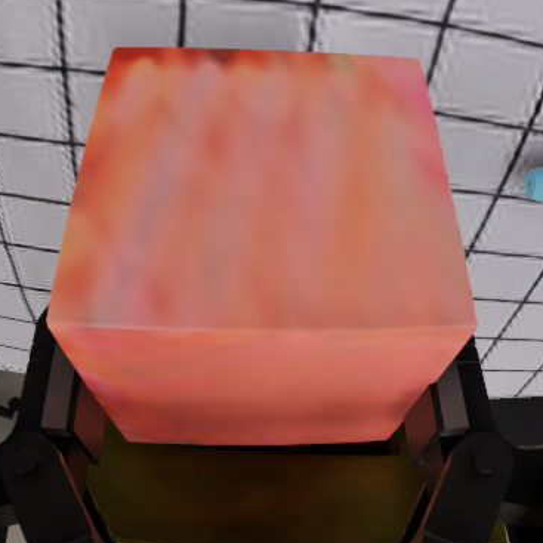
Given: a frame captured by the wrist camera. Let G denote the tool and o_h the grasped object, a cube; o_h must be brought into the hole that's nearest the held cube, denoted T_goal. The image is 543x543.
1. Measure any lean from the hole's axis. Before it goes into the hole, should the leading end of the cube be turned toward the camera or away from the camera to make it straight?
toward
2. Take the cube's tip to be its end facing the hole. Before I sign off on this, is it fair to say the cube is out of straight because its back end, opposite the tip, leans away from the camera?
No
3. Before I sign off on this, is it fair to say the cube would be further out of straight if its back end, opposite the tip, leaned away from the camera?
No
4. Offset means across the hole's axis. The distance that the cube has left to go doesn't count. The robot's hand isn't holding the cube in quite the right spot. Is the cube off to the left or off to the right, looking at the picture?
It's off to the left.
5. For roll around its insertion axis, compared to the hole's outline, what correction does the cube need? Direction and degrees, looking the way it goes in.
Clockwise 4°
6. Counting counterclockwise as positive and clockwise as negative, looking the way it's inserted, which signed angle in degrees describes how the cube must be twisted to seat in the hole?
-4°
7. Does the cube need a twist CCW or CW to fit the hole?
It needs a 4° twist CW.
